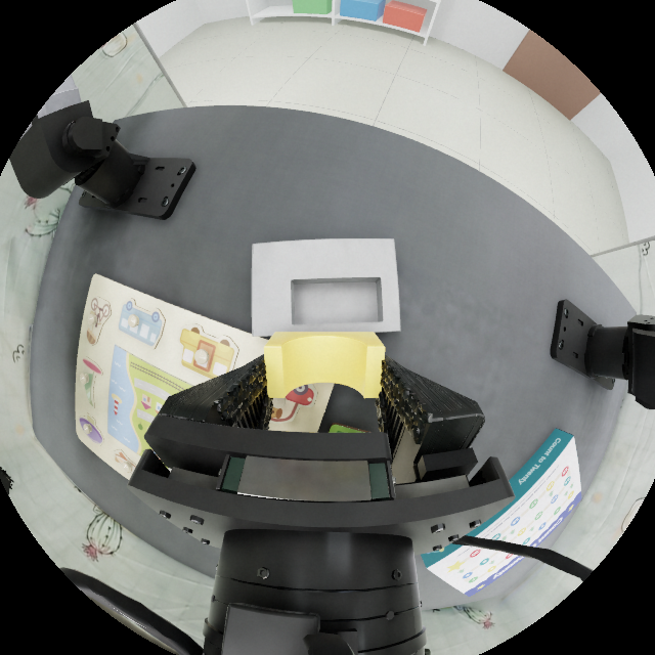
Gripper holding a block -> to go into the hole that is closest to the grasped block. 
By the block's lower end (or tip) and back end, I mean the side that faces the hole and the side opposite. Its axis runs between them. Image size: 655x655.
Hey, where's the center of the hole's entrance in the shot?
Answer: (337, 300)
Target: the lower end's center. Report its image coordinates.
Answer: (324, 354)
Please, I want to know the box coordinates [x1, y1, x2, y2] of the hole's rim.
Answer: [290, 277, 383, 325]
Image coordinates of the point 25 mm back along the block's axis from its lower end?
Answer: (324, 371)
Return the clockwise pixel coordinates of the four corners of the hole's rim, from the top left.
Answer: (290, 279), (380, 277), (383, 321), (291, 325)
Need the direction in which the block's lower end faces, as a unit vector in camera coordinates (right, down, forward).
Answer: [-0.01, -0.23, 0.97]
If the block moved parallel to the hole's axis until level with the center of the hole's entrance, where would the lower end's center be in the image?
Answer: (324, 353)
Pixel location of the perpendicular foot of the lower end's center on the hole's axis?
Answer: (337, 298)
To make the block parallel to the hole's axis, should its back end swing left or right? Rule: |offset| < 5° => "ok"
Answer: ok
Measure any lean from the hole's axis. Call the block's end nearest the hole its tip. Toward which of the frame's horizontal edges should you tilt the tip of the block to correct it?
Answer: Toward the bottom edge
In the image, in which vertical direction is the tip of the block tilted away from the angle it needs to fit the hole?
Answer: Up
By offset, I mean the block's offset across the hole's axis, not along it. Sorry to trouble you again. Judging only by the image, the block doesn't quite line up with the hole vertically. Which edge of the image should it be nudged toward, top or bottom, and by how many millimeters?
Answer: Top, 33.6 mm
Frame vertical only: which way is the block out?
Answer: Toward the bottom
